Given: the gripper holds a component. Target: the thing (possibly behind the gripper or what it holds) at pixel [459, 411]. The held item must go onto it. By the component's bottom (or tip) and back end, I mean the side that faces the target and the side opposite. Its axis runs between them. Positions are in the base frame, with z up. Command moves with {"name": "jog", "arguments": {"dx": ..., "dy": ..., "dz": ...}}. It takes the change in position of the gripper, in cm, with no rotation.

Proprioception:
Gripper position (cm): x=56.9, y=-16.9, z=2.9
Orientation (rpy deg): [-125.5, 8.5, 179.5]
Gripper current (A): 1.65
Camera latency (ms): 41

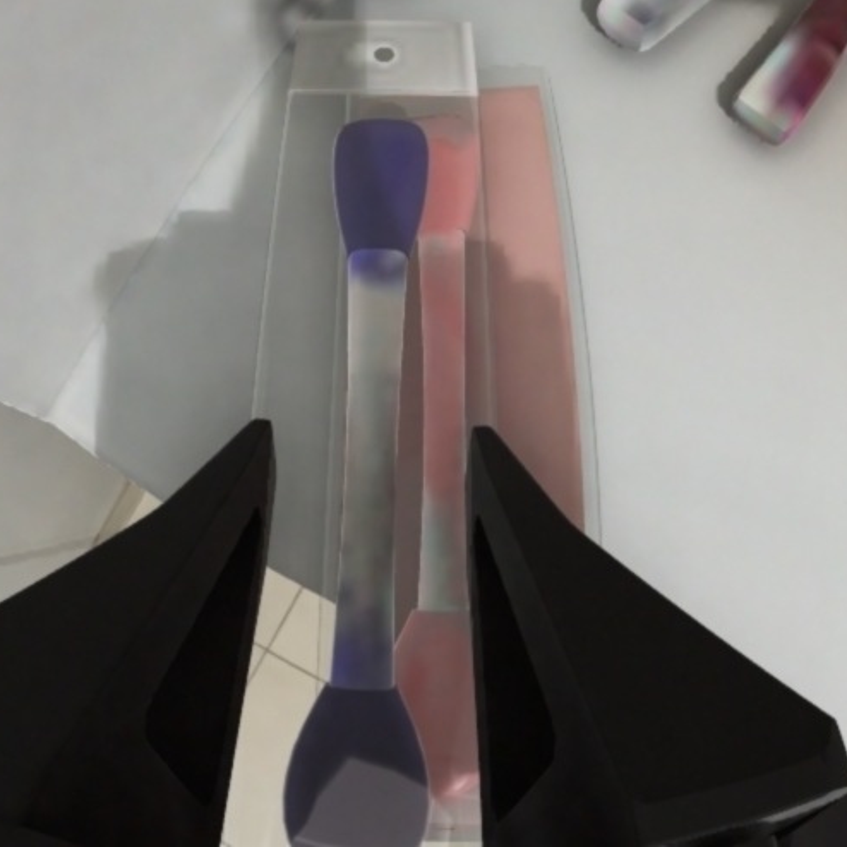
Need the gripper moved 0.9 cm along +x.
{"name": "jog", "arguments": {"dx": 0.9, "dy": 0.0, "dz": 0.0}}
